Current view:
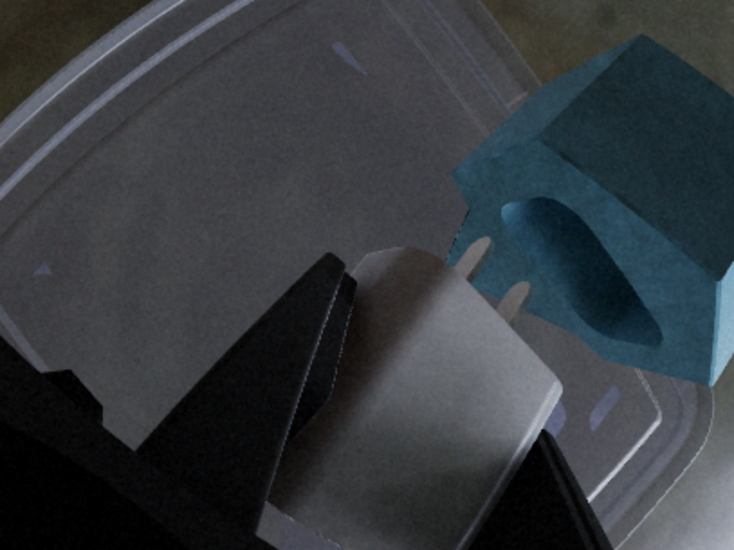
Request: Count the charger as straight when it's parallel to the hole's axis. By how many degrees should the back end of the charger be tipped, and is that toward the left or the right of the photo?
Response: 8°, toward the left.
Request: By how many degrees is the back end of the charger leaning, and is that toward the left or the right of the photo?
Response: 8°, toward the right.
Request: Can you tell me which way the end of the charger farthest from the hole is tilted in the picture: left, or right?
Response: Right
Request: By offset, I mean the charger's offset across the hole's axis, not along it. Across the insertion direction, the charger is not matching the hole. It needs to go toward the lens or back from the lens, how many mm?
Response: Back from the lens, 10.4 mm.
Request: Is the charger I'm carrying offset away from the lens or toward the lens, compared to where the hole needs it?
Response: It's offset toward the lens.
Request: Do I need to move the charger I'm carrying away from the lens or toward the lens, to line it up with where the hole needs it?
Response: I need to move it away from the lens.
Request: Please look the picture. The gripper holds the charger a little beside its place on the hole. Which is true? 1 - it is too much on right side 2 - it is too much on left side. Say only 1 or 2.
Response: 2
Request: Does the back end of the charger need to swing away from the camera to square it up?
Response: Yes
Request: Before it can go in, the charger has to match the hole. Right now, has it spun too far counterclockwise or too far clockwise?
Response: clockwise
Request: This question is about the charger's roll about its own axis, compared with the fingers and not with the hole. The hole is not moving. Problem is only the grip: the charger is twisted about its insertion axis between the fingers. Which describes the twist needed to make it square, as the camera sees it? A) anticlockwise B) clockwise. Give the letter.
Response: A
